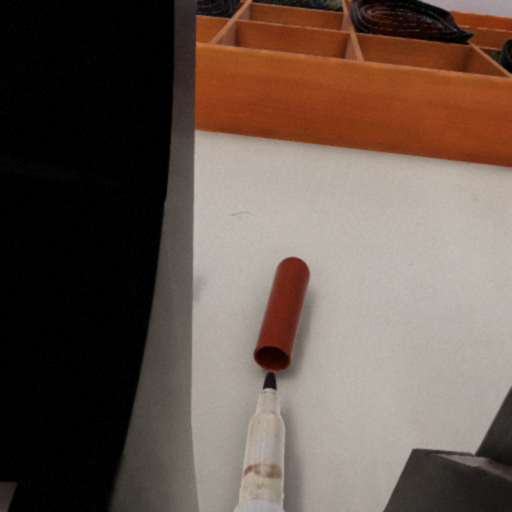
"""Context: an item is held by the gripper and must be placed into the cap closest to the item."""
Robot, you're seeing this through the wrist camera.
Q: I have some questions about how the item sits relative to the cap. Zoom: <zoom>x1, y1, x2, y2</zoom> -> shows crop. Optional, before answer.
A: <zoom>170, 282, 400, 512</zoom>
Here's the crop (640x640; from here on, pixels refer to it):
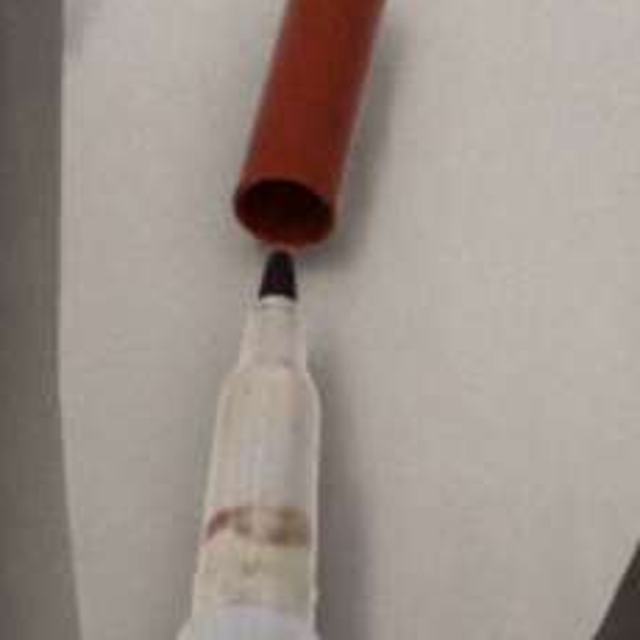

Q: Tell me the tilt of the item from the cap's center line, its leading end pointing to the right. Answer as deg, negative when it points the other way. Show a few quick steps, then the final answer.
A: Leading end at (281, 251)
30 mm back along its center line: (257, 556)
If it were straight, that would be at (206, 559)
The difference has a component of 48.4 px to the right
At about 13.66 px/mm, that's 48.4 / 13.66 = 3.5 mm
Its rear end leans asin(3.5 / 30) = 7° that way, so its leading end points to the left
Final answer: -7

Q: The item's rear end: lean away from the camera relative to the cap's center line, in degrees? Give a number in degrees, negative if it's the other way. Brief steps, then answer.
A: If it were straight, the item would be seen about 50° from end-on
It's seen about 47° from end-on
Its rear end leans 50 - 47 = 3° nearer to the camera, so its leading end points further from the camera
Final answer: -3

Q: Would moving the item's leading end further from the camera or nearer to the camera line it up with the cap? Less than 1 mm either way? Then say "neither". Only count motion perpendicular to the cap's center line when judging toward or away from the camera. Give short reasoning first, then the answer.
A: Leading end at (281, 251), cap at (283, 213)
Gap along the axis ≈ 12.4 mm
Pushed straight in, it lands at (304, 156)
Its miss has a component of 60.7 px nearer to the camera
Scale that way ≈ 6.86 px/mm
Offset = 60.7 / 6.86 = 8.8 mm
Final answer: further
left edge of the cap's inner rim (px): (239, 201)
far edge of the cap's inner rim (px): (276, 242)
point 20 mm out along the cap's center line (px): (242, 375)
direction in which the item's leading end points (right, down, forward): [0.08, -0.55, 0.83]
